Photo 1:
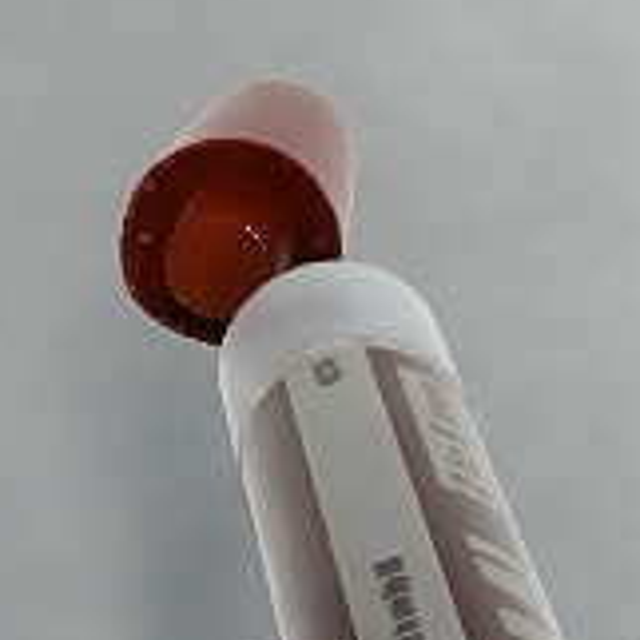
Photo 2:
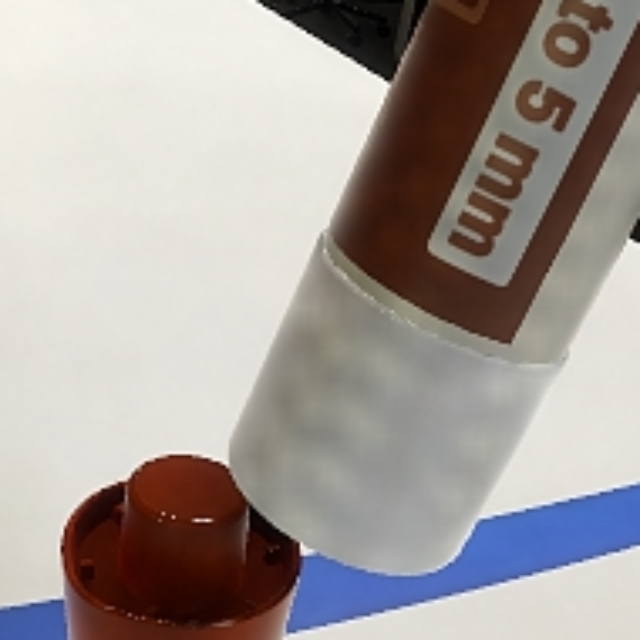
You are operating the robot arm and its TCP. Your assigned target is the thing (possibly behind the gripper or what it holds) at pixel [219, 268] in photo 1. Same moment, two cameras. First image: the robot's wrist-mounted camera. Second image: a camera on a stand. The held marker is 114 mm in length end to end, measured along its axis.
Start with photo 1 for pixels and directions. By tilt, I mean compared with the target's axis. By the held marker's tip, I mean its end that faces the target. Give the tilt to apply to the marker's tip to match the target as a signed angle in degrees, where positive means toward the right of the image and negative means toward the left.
+14°
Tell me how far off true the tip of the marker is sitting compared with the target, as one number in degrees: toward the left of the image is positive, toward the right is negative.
14°
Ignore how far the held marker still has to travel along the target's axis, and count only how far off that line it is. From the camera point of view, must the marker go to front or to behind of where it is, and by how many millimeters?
To front, 2.6 mm
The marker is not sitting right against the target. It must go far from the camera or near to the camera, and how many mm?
Near to the camera, by 2.6 mm.
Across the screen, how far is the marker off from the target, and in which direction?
11.1 mm to the right
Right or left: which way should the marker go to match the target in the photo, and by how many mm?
Left, 11.1 mm
